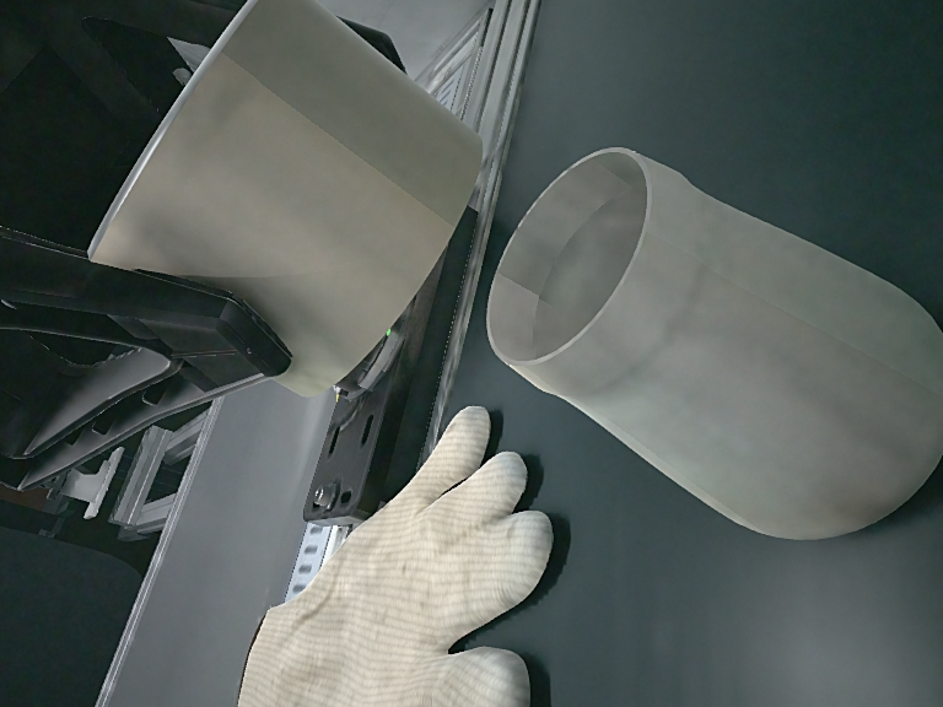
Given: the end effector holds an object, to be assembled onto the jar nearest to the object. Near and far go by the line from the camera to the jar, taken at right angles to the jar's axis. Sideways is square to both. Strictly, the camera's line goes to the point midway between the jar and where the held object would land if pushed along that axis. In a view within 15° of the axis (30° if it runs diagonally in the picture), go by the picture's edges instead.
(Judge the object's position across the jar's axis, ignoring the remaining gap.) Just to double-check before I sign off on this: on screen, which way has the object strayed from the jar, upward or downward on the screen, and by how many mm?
Downward, 16 mm

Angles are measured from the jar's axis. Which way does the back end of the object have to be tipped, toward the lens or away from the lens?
Toward the lens

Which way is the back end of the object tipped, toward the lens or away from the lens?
Away from the lens

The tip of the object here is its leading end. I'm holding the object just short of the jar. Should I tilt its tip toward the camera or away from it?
Away from the camera.

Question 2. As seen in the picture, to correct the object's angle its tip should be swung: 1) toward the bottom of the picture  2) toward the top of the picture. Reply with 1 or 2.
2

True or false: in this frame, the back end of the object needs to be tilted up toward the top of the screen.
False

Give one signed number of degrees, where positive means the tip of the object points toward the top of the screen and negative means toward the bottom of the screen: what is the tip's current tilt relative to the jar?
-6

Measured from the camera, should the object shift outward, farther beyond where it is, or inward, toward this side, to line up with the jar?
Outward

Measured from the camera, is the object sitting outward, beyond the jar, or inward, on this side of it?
Inward

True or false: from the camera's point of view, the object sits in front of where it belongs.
True
